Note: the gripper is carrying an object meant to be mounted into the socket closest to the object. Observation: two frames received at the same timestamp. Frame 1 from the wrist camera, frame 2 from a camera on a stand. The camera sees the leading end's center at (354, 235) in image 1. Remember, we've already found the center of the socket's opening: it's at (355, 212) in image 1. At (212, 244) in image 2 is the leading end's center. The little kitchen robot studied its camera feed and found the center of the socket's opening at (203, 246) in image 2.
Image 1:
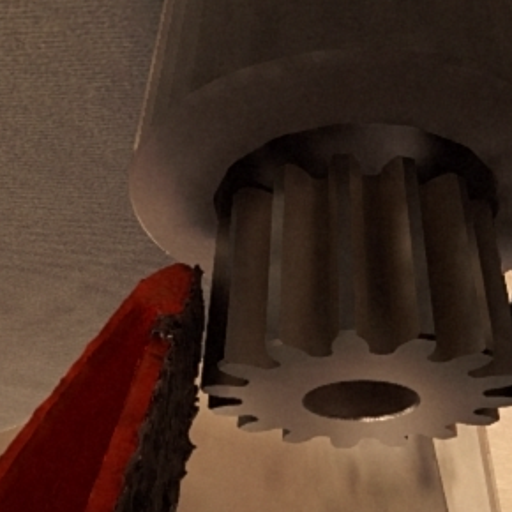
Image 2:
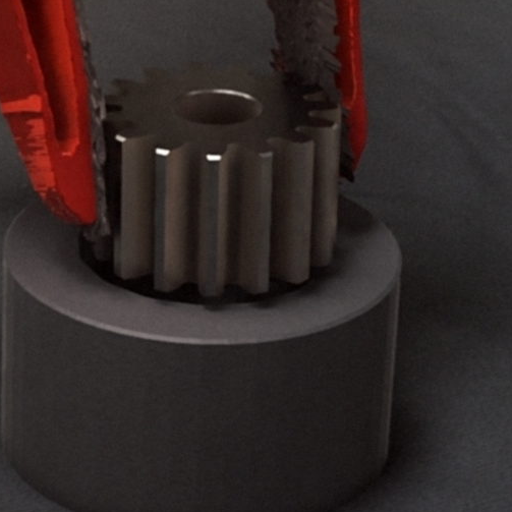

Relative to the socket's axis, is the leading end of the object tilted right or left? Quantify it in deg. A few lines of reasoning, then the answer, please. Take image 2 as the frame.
Leading end at (212, 244)
20 mm back along its center line: (215, 137)
If it were straight, that would be at (217, 138)
The difference has a component of 2.1 px left
At about 5.91 px/mm, that's 2.1 / 5.91 = 0.4 mm
Its back end leans asin(0.4 / 20) = 1° that way, so its leading end points right
=> 1° right

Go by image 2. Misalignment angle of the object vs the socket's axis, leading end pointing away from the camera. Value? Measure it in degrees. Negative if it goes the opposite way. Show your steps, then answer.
Leading end at (212, 244)
20 mm back along its center line: (215, 137)
If it were straight, that would be at (217, 138)
The difference has a component of 1.2 px away from the camera
At about 2.44 px/mm, that's 1.2 / 2.44 = 0.5 mm
Its back end leans asin(0.5 / 20) = 1° that way, so its leading end points toward the camera
=> -1

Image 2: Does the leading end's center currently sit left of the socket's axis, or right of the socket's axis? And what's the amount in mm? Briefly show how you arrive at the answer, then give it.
Leading end at (212, 244), socket at (203, 246)
Gap along the axis ≈ 2.0 mm
Pushed straight in, it lands at (212, 255)
Its miss has a component of 9.2 px right
Scale that way ≈ 5.79 px/mm
Offset = 9.2 / 5.79 = 1.6 mm
=> 1.6 mm right

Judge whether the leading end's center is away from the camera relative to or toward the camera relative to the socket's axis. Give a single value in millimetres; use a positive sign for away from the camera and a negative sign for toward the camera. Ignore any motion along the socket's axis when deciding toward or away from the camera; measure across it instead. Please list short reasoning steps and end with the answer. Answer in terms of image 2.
Image 2: leading end at (212, 244), socket at (203, 246)
Image 1: leading end at (354, 235), socket at (355, 212)
Let g be the gap along the axis, d the offset away from image 2's camera, and s the offset to the right in image 2
s ≈ 1.6 mm
In image 2 it looks 0.5 mm out along the axis: 0.9 g + 0.45 d = 0.5
In image 1 it looks 3.5 mm out along the axis: 0.85 g - 0.44 d + 0.29 s = 3.5
Solving: g = 2.0 mm, d = -3.0 mm
=> -3.0
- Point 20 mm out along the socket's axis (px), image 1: (361, 338)
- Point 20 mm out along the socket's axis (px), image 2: (207, 141)
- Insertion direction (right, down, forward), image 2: [-0.06, 0.90, 0.43]
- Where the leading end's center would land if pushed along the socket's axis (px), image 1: (353, 224)

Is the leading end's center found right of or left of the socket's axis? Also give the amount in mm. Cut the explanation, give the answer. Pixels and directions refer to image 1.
0.3 mm left
